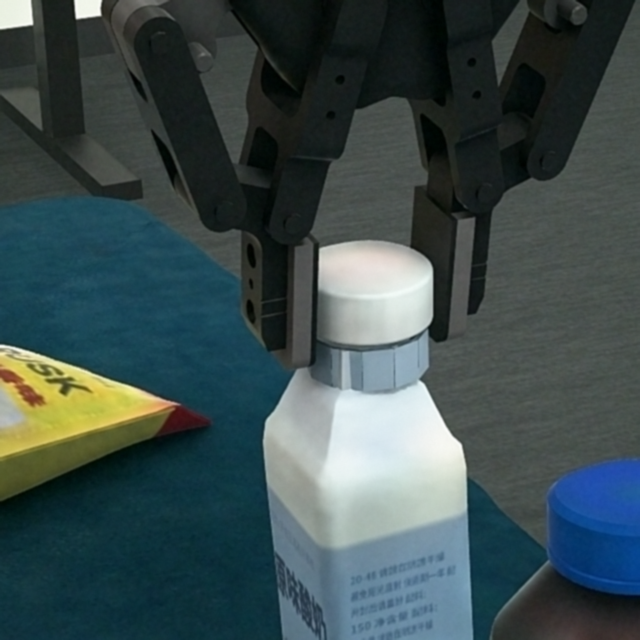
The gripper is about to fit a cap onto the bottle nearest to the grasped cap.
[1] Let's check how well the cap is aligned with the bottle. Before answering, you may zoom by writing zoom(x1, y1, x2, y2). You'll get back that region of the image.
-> zoom(280, 180, 480, 380)
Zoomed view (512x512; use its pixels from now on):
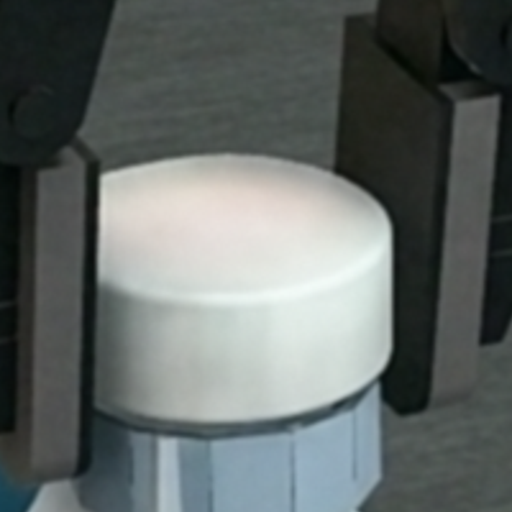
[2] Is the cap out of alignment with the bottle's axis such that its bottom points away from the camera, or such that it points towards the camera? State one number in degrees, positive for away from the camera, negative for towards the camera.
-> 3
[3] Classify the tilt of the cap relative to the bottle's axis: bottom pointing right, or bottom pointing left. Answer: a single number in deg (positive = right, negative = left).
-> -1
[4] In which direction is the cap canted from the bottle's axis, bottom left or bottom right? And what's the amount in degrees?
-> left, 1°
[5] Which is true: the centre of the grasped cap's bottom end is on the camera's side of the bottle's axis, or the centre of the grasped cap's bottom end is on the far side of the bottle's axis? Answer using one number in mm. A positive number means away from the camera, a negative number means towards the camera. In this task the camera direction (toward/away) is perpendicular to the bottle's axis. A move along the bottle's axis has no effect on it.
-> 2
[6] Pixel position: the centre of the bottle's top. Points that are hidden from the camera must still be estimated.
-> [219, 378]
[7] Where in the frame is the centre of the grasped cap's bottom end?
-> [215, 347]
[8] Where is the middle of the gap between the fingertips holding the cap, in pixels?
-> [212, 358]
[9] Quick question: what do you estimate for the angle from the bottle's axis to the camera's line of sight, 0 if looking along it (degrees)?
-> 67°
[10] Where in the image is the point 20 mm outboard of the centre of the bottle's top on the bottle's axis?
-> [214, 195]
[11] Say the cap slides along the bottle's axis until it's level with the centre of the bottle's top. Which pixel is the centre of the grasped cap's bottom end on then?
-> [216, 370]
